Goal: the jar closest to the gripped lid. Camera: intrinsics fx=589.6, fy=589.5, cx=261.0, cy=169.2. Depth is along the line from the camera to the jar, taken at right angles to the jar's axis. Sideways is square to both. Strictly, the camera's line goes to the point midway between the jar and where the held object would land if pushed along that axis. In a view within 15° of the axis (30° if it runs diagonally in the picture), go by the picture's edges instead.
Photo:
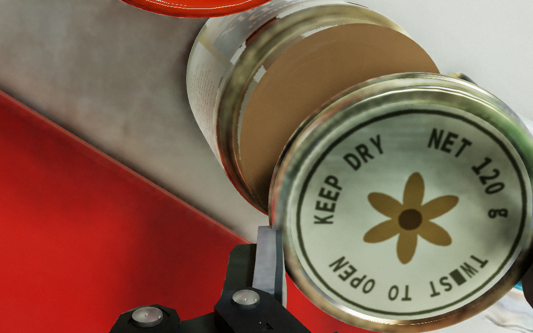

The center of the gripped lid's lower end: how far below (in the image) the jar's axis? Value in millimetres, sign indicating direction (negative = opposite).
5.1
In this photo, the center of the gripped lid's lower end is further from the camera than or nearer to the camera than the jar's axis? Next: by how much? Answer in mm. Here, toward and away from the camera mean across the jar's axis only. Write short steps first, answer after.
Leading end at [403, 206], jar at [348, 137]
Gap along the axis ≈ 24.3 mm
Pushed straight on, it lands at [366, 174]
Its miss has a component of 37.2 px further from the camera
Scale that way ≈ 2.83 px/mm
Offset = 37.2 / 2.83 = 13.1 mm
Answer: 13.1 mm further
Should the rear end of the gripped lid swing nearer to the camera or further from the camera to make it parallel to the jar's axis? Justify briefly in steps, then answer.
Leading end at [403, 206]
10 mm back along its center line: [411, 222]
If it were straight, that would be at [422, 222]
The difference has a component of 6.8 px nearer to the camera
At about 3.11 px/mm, that's 6.8 / 3.11 = 2.2 mm
Its rear end leans asin(2.2 / 10) = 13° that way, so its leading end points further from the camera
Answer: Further
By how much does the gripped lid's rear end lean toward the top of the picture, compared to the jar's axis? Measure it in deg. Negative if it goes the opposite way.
-10
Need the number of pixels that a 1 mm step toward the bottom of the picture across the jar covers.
3.4
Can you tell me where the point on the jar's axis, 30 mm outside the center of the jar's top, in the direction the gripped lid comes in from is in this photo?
[395, 173]
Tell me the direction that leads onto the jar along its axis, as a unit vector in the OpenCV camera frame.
[-0.26, -0.35, 0.90]
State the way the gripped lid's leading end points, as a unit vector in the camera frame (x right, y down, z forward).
[0.03, -0.36, 0.93]
